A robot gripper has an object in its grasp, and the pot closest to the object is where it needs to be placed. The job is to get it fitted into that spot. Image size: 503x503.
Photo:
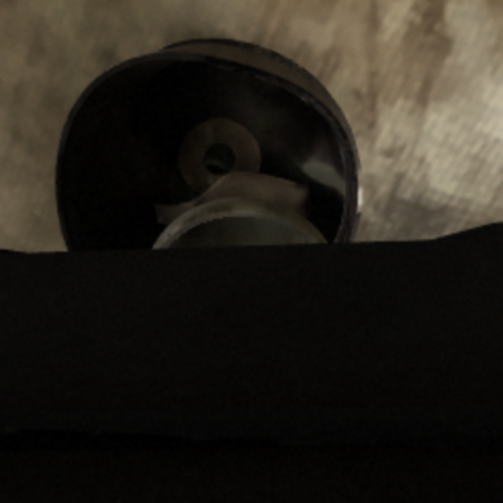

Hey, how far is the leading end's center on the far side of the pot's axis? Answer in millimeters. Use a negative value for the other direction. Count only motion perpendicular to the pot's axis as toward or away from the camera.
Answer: 13.9
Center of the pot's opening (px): (198, 213)
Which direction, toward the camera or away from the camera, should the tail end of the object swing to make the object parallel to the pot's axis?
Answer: Toward
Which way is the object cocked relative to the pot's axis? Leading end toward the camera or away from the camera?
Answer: Toward
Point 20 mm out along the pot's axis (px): (189, 242)
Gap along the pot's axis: 4.6 mm
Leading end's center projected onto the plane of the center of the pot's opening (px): (240, 275)
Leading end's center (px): (240, 283)
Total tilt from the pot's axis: 10°
